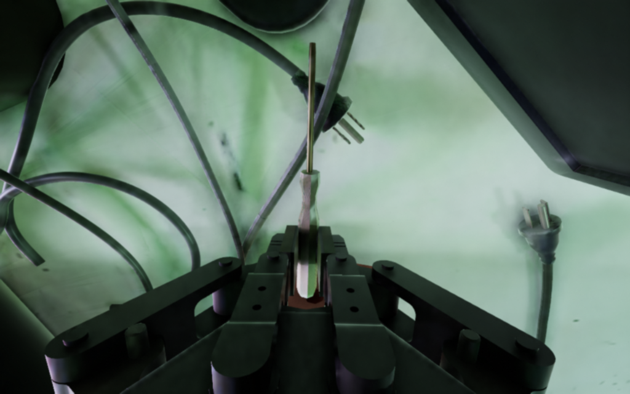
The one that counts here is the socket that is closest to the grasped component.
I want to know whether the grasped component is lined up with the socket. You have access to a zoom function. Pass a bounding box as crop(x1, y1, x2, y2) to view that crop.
crop(250, 210, 400, 360)
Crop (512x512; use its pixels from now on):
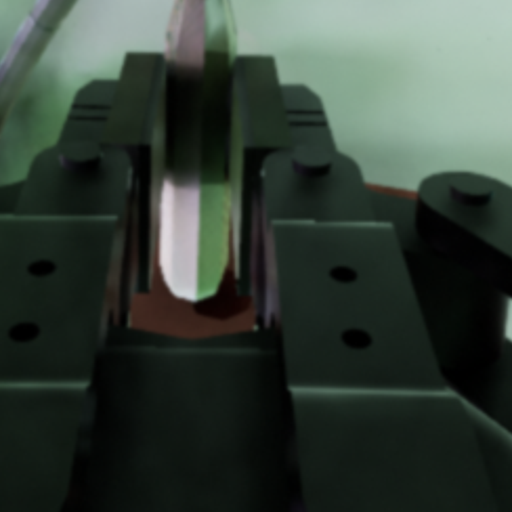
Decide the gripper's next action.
Move the grasped component 5 mm to the right and 9 mm away from the viewer. Then slide it straight in.
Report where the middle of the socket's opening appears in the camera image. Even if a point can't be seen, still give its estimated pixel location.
(219, 292)
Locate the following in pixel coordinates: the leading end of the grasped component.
(193, 280)
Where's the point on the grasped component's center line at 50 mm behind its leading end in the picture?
(198, 25)
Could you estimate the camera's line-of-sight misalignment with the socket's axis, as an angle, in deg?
47°
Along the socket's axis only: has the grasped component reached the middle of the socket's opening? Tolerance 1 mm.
no
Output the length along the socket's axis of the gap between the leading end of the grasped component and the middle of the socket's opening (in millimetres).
11 mm
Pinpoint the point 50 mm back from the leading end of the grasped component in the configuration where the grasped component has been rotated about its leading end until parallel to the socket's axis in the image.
(190, 30)
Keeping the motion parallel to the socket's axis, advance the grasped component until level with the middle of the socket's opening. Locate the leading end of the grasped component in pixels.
(194, 327)
